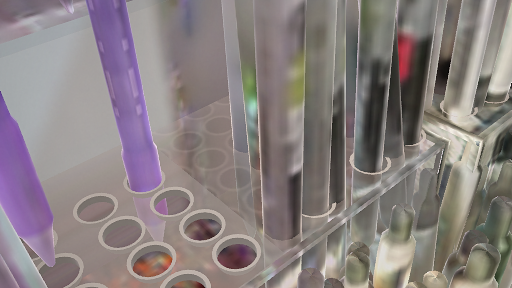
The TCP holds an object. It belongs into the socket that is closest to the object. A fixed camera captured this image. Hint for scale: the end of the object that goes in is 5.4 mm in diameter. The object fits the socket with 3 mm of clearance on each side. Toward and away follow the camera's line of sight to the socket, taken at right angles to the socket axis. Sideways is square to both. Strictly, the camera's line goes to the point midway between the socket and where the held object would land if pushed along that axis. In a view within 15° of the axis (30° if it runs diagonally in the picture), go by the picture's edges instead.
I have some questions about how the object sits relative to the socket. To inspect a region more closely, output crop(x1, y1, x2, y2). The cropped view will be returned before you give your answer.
crop(0, 158, 130, 288)
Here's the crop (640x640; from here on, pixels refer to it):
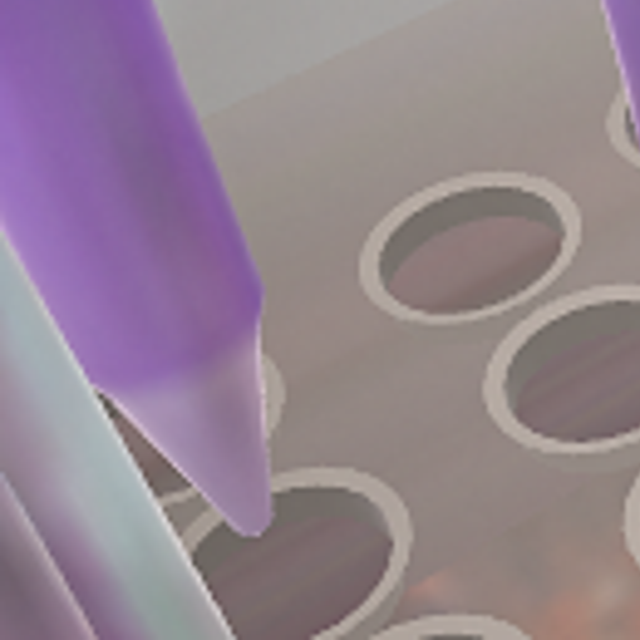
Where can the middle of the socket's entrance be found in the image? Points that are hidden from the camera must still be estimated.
[285, 562]
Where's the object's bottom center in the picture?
[260, 535]
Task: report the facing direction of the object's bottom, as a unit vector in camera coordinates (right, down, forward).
[0.11, 0.84, 0.53]
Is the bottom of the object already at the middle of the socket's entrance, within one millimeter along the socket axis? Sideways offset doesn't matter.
yes
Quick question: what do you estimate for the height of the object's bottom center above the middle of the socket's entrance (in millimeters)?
0.7 mm
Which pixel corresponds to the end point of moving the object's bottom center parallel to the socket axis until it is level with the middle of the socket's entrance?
[263, 543]
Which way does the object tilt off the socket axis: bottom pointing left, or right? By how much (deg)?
right, 1.2°
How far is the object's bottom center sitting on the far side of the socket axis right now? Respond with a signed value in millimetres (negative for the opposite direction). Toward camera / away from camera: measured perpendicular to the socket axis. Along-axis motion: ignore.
2.0
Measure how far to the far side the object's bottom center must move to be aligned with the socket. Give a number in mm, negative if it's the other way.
-2.0
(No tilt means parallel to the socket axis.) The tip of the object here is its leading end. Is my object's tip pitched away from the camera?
No.
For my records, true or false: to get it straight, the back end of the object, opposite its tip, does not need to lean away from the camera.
True
